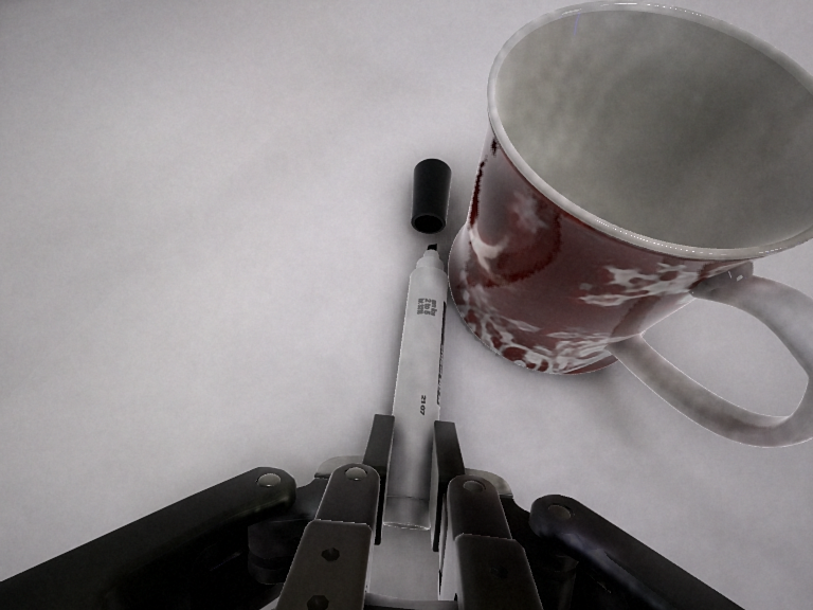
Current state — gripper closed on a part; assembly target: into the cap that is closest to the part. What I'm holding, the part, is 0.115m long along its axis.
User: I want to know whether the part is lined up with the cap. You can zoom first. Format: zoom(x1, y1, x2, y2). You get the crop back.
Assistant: zoom(360, 170, 490, 300)
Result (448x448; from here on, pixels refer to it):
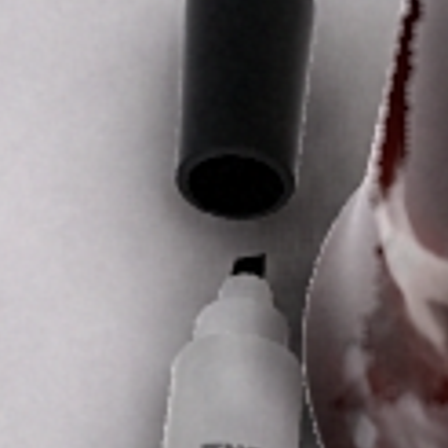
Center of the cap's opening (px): (235, 185)
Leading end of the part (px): (252, 257)
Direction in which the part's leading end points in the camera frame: [0.11, -0.83, 0.54]
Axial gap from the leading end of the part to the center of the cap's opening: 10.3 mm
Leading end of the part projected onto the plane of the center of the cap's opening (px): (258, 194)
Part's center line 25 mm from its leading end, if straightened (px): (237, 423)
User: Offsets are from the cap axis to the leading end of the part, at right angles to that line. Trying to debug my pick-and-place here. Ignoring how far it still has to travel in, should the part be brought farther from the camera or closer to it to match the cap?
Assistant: Closer
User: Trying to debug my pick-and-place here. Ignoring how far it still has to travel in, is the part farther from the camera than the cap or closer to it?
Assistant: Farther
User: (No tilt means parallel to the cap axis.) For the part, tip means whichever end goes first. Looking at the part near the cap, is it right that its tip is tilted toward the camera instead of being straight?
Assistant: No
